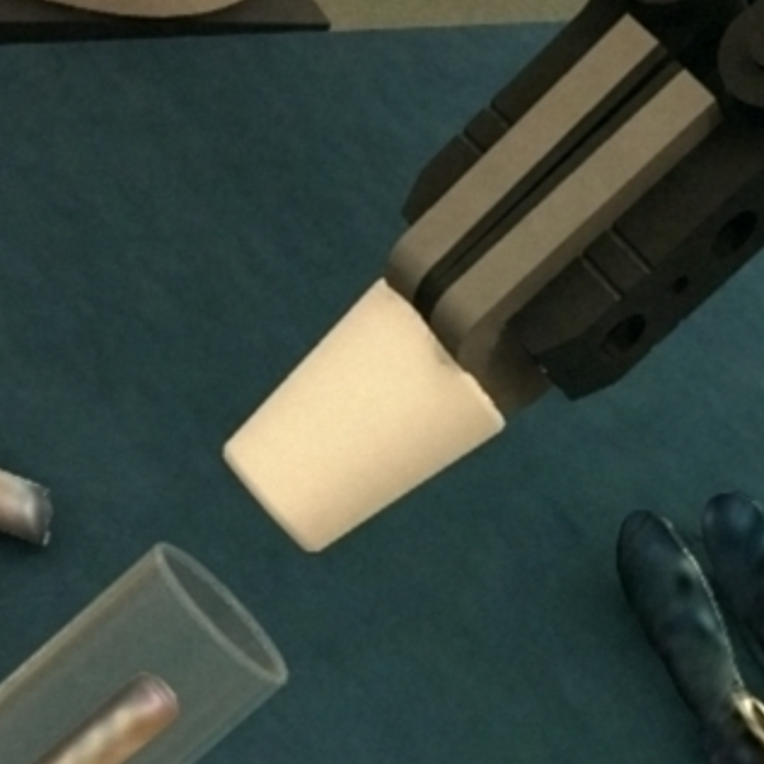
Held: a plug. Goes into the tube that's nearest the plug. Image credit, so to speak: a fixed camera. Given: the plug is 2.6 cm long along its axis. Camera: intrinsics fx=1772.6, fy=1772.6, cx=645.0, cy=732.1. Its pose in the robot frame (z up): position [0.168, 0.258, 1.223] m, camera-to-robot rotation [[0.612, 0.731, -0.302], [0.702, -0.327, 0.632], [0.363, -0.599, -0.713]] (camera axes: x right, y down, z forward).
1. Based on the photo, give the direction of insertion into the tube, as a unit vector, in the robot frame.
[0.00, -0.70, -0.72]
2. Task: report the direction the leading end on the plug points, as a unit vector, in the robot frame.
[0.01, -0.75, -0.66]
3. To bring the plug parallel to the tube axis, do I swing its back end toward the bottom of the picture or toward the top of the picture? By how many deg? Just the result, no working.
1.8° up
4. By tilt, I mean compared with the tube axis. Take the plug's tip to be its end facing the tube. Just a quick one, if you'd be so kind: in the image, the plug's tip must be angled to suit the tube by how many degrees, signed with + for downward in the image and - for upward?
+1.8°
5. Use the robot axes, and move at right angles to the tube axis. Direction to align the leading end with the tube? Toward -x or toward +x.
+x
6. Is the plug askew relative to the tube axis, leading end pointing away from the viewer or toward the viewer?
toward
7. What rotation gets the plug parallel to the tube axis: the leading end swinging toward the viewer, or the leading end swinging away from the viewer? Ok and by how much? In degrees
3.8° away
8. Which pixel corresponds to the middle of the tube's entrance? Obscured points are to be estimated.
[224, 611]
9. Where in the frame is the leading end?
[266, 503]
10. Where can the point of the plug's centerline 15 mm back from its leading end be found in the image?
[369, 416]
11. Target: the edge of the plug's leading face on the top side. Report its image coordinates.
[219, 449]
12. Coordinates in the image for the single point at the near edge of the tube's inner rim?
[212, 624]
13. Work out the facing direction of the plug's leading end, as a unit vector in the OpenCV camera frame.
[-0.76, 0.65, 0.00]
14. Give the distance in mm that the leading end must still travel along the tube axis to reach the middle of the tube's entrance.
12.2 mm
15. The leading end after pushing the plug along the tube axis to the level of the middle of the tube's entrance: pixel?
[186, 576]
